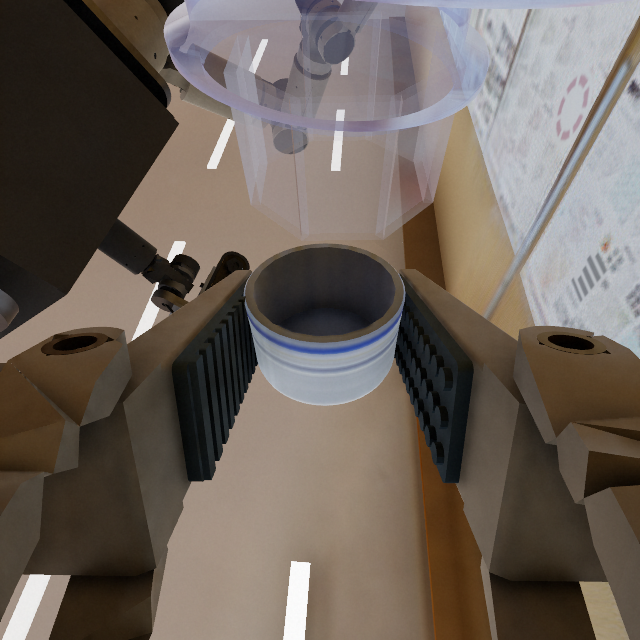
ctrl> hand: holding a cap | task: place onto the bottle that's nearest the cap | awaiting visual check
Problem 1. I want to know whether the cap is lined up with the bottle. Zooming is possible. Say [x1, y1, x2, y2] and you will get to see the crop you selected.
[100, 30, 490, 420]
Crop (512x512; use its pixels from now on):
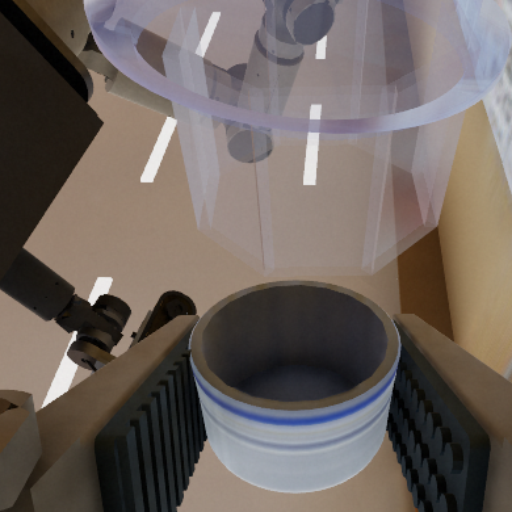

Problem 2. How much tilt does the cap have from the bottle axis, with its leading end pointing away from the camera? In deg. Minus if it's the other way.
+11

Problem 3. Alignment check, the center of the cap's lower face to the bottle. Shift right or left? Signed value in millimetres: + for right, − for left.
+3.2

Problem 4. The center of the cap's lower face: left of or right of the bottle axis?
Left

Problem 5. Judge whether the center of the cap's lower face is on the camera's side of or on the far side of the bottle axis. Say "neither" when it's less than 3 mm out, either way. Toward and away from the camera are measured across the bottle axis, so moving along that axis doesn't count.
neither

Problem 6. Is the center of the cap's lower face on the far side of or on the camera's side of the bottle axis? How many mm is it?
1.9 mm to the far side
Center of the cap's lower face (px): [294, 335]
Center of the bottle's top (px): [317, 199]
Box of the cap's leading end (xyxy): [188, 279, 400, 412]
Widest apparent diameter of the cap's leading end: 213 px
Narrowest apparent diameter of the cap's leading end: 133 px
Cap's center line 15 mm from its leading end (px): [295, 401]
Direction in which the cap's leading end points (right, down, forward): [-0.02, -0.73, -0.68]
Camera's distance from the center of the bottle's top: 6.3 cm
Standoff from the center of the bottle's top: 26.1 mm
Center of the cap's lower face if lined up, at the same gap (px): [314, 344]
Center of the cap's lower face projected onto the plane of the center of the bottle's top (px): [289, 190]
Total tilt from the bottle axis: 11 degrees
